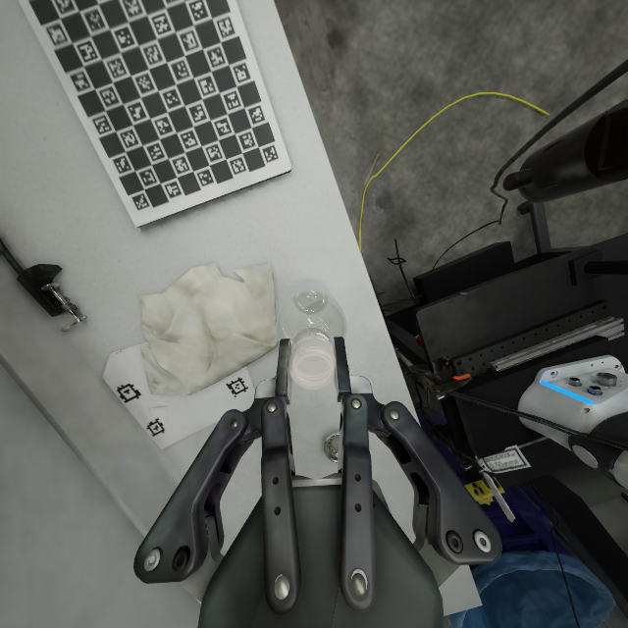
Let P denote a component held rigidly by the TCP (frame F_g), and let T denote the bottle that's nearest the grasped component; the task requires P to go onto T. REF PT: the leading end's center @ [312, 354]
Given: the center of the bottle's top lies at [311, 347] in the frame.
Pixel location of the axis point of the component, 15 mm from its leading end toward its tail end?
[313, 367]
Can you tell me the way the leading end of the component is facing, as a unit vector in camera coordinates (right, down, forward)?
[-0.02, -0.33, 0.94]
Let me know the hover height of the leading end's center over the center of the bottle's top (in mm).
13 mm
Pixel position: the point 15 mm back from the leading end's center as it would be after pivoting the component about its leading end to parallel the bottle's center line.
[312, 364]
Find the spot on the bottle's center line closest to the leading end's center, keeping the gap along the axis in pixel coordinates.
[312, 354]
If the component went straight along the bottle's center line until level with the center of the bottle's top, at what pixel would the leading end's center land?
[312, 348]
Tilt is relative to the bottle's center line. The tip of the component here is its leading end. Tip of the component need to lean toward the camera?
No
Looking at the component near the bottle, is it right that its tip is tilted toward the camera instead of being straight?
Yes
